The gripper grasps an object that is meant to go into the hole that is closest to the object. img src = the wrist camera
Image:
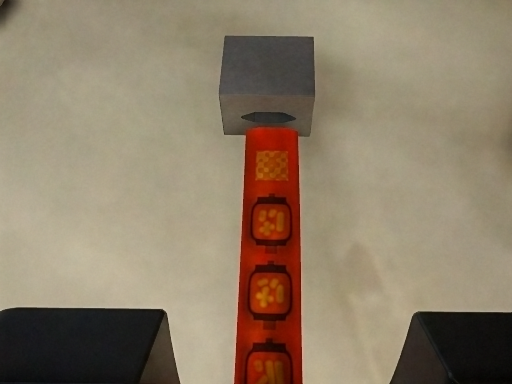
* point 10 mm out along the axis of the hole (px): x=268, y=136
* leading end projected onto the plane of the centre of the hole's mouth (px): x=272, y=117
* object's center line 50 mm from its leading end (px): x=270, y=240
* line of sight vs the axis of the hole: 51°
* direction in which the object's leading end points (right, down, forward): [0.03, -0.89, 0.45]

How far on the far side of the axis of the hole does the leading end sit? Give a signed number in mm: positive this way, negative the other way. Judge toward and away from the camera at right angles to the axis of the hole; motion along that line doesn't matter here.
-0.3
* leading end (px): x=271, y=130
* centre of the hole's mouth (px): x=268, y=117

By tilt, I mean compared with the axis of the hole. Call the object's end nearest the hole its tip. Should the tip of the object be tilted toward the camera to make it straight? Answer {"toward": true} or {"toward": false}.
{"toward": false}

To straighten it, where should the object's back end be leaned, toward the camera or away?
It should be leaned toward the camera.
